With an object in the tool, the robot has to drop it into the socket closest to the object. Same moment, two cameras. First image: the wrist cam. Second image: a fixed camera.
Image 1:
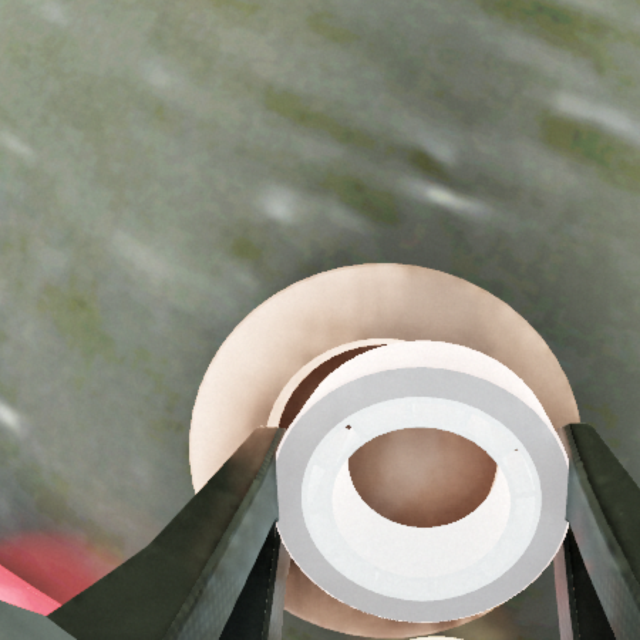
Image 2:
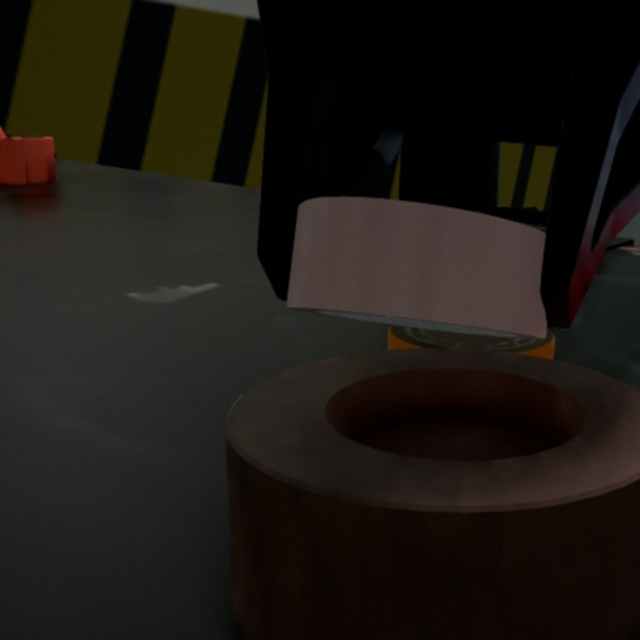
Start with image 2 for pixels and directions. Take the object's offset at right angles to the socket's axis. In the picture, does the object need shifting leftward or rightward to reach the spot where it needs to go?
It needs shifting rightward.

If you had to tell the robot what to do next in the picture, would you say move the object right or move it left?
I'd say move it right.

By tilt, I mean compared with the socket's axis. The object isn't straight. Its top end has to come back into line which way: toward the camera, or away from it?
toward

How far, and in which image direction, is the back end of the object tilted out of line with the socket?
5° to the right

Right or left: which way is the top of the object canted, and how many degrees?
Right, 5 degrees

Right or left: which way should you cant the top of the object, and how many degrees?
Left, 5 degrees

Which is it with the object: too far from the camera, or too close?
Too far from the camera, 2.4 mm.
